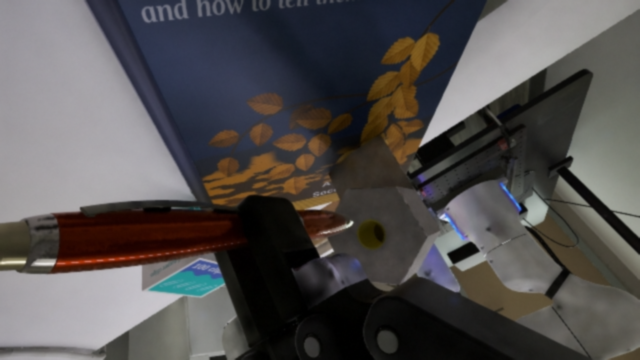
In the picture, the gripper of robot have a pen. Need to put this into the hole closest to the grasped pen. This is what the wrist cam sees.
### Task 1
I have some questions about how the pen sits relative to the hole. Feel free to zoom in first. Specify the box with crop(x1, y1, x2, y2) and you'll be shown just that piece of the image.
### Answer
crop(300, 170, 400, 270)
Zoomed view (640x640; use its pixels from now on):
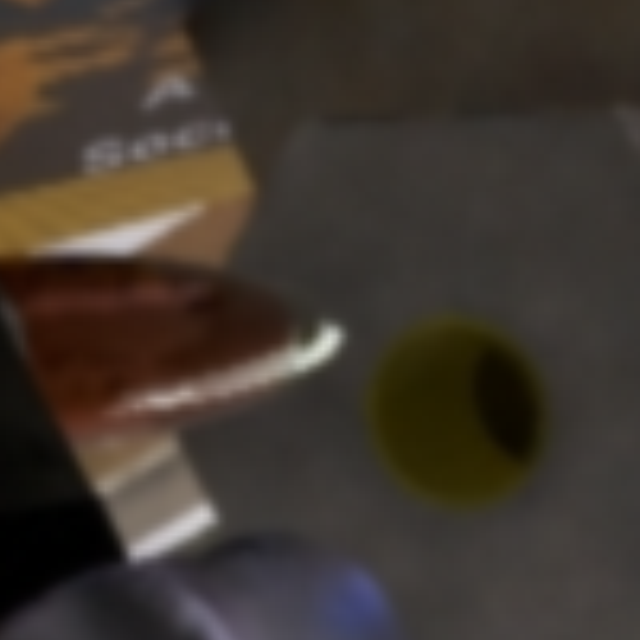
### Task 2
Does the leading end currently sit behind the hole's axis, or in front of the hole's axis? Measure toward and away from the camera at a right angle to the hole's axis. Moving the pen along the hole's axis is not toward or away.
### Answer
Behind
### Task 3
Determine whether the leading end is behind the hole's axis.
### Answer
Yes
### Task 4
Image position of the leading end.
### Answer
(323, 332)
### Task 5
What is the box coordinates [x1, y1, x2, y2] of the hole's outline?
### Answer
[376, 326, 538, 499]
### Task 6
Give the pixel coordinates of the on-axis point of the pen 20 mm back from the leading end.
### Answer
(209, 340)
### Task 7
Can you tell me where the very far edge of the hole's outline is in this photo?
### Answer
(377, 424)
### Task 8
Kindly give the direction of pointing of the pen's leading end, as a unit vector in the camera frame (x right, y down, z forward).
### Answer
[0.52, 0.09, 0.85]
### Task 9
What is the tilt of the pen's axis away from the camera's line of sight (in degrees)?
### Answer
25
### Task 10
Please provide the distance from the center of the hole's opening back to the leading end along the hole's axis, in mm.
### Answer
14.6
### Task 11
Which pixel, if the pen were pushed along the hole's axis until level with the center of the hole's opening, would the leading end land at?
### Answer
(390, 325)
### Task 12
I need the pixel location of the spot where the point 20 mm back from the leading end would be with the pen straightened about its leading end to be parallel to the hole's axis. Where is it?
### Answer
(212, 345)
